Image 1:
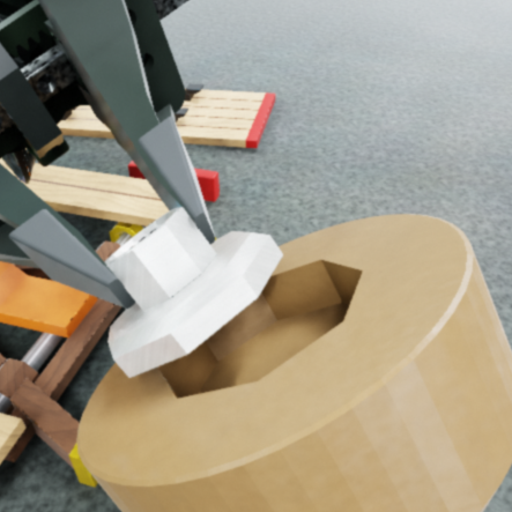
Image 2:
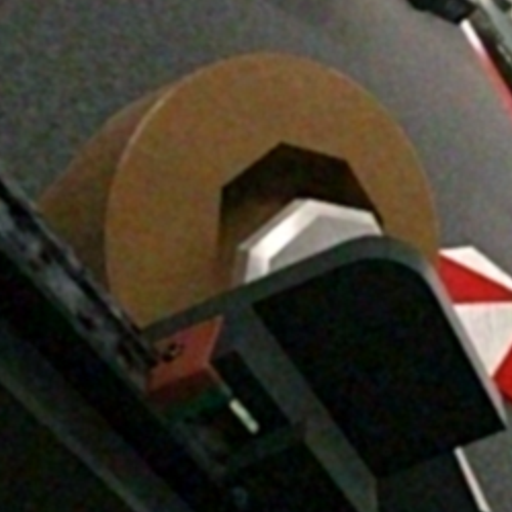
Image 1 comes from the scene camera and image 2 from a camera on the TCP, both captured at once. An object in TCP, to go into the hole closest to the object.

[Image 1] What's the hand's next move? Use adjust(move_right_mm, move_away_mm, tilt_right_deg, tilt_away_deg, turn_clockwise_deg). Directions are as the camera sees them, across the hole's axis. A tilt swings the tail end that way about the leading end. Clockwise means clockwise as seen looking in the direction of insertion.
adjust(10.2, -9.5, 6, -3, 0)
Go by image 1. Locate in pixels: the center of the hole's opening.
(256, 321)
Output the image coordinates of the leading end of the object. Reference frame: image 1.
(199, 309)
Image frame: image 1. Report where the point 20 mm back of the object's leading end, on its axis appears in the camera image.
(149, 245)
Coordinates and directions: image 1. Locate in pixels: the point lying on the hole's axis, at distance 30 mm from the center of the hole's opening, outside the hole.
(192, 211)
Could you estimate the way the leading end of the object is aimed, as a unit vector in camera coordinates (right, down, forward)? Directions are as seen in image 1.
[0.57, 0.76, 0.31]
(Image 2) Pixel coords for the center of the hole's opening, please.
(307, 244)
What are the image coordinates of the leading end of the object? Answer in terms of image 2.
(314, 297)
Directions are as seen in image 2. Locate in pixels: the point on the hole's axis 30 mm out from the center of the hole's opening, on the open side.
(383, 237)
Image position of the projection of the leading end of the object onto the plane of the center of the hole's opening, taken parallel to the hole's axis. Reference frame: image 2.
(298, 297)
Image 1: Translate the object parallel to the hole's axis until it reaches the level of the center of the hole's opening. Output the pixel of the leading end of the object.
(213, 331)
